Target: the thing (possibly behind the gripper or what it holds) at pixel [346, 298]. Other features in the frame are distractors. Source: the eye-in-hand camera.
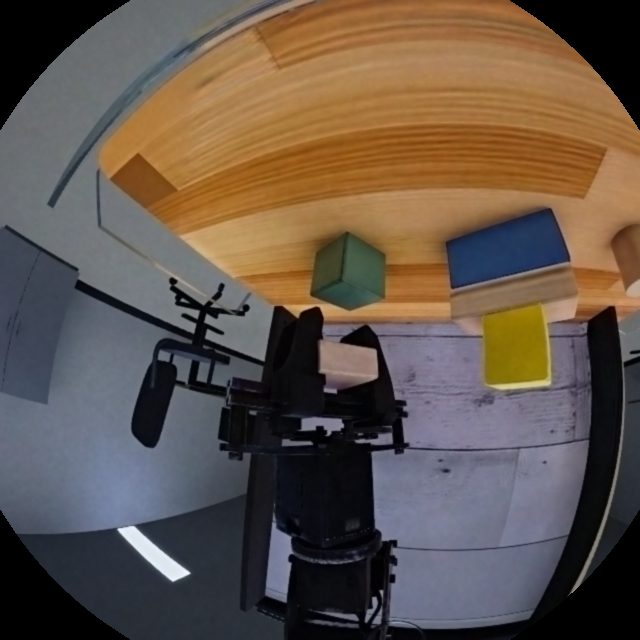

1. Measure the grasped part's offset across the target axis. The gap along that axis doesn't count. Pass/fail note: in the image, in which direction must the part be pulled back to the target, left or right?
Right
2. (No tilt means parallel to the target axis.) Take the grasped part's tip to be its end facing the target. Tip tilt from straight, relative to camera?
9° away from the camera.
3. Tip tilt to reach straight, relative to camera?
9° toward the camera.
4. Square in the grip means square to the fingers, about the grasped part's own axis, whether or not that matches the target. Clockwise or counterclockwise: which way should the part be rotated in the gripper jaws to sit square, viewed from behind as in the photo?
Clockwise
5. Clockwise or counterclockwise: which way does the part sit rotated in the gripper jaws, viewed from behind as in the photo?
Counterclockwise
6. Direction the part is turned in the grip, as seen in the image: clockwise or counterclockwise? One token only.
counterclockwise
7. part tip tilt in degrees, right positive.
-7
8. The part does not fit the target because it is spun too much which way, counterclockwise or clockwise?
counterclockwise
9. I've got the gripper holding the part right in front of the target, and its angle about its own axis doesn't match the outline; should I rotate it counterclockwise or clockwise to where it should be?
Rotate it 11° clockwise.
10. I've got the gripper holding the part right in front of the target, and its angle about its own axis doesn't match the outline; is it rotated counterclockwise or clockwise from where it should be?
It's rotated 11° counterclockwise from where it should be.
